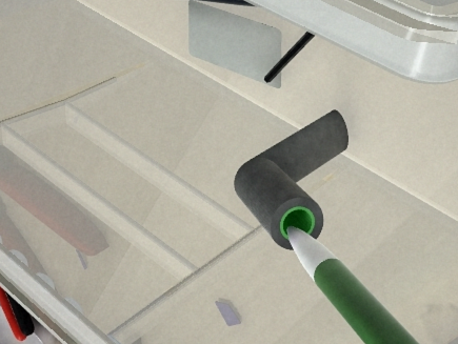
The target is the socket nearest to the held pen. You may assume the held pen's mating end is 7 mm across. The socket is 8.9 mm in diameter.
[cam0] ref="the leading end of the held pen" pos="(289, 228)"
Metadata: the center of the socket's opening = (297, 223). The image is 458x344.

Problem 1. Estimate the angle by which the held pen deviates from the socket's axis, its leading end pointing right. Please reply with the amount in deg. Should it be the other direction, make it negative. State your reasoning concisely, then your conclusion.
Leading end at (289, 228)
50 mm back along its center line: (358, 306)
If it were straight, that would be at (359, 307)
The difference has a component of 1.1 px left
At about 4.05 px/mm, that's 1.1 / 4.05 = 0.3 mm
Its tail end leans asin(0.3 / 50) = 0° that way
=> 0
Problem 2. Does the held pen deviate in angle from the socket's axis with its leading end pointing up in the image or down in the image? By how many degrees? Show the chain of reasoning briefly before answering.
Leading end at (289, 228)
50 mm back along its center line: (358, 306)
If it were straight, that would be at (359, 307)
The difference has a component of 0.8 px up in the image
At about 3.94 px/mm, that's 0.8 / 3.94 = 0.2 mm
Its tail end leans asin(0.2 / 50) = 0° that way
=> 0°
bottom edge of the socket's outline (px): (297, 238)
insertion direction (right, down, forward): [-0.31, -0.25, 0.92]
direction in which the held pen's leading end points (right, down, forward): [-0.30, -0.24, 0.92]
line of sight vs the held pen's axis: 29°
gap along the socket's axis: 2.6 mm
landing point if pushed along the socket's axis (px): (286, 224)
